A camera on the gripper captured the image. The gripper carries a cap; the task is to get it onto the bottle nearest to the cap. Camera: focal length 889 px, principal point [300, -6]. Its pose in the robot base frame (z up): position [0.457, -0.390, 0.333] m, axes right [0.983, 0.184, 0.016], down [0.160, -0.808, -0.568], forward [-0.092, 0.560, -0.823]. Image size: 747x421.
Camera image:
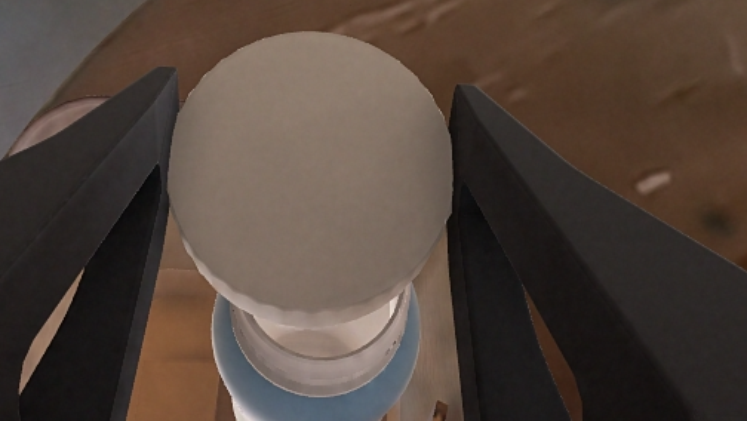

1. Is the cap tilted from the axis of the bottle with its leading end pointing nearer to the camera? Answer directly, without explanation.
No
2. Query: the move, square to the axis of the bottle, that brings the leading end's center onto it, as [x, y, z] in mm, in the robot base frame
[3.3, 2.5, 0.0]
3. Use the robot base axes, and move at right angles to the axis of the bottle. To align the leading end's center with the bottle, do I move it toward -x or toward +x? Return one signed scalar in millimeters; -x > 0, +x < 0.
-3.3
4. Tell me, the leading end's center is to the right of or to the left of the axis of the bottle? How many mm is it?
Left, 3.5 mm
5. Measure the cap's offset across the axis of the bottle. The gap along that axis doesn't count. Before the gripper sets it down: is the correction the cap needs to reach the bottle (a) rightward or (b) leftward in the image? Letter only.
a
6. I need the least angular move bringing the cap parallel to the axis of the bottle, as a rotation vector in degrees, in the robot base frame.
[-6, -1, 0]
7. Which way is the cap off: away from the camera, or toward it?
toward
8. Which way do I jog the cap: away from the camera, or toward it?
away
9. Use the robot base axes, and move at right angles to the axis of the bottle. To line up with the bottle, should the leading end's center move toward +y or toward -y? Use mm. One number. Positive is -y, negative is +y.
-2.5
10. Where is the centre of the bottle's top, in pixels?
[321, 273]
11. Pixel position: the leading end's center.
[309, 187]
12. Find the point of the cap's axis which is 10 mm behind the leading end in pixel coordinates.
[310, 167]
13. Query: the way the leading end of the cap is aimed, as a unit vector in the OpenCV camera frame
[-0.01, 0.48, 0.88]
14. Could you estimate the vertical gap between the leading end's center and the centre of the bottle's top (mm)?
48.2 mm
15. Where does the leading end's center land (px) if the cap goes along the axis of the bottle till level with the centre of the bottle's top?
[303, 282]
